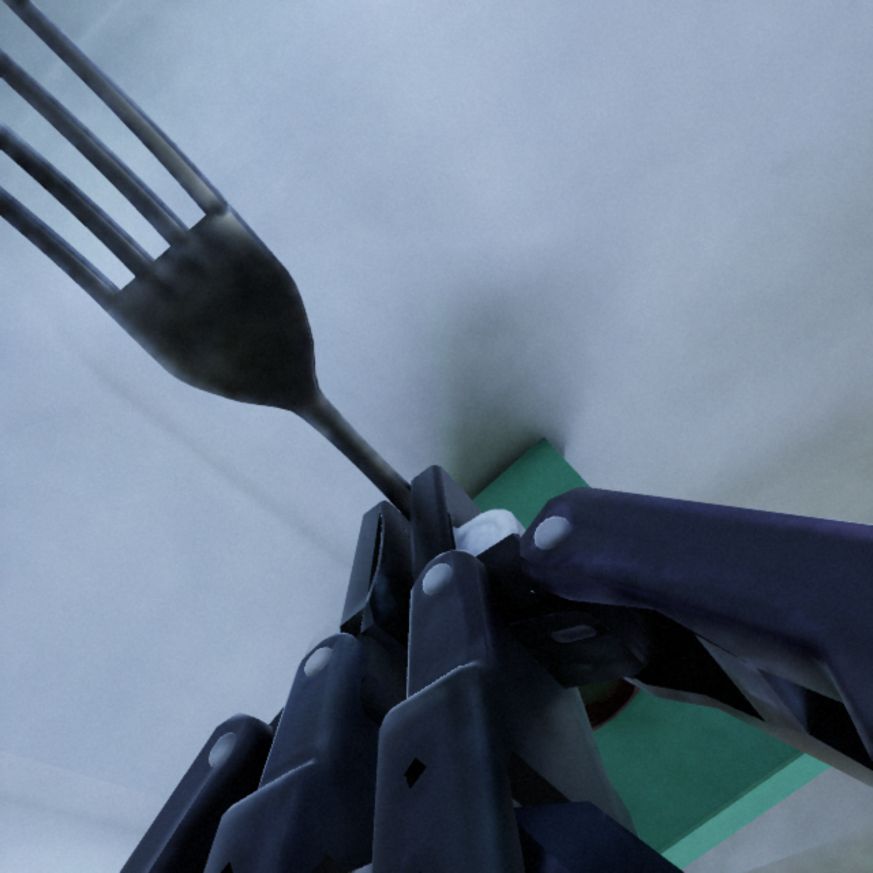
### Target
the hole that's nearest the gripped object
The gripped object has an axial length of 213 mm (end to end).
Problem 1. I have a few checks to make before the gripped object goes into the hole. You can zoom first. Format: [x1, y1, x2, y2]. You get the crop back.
[540, 590, 710, 760]
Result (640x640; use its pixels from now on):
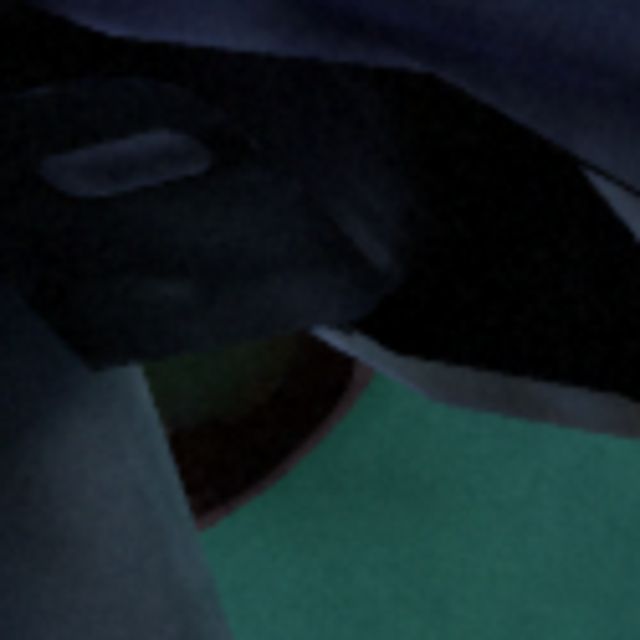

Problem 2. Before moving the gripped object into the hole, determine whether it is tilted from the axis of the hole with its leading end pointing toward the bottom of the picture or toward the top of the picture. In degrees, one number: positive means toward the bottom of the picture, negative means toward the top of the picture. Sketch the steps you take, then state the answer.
Leading end at (258, 400)
10 mm back along its center line: (202, 345)
If it were straight, that would be at (200, 362)
The difference has a component of 16.3 px toward the top of the picture
At about 13.14 px/mm, that's 16.3 / 13.14 = 1.2 mm
Its rear end leans asin(1.2 / 10) = 7° that way, so its leading end points toward the bottom of the picture
Answer: 7

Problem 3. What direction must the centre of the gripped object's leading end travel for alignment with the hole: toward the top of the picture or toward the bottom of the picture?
down

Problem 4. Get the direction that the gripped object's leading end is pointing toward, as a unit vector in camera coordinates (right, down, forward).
[0.60, 0.66, 0.45]

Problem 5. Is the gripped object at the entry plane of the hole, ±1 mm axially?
yes

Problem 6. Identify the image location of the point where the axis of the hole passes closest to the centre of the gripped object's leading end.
(235, 434)

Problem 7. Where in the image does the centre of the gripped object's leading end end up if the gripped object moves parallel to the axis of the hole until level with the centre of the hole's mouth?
(262, 403)
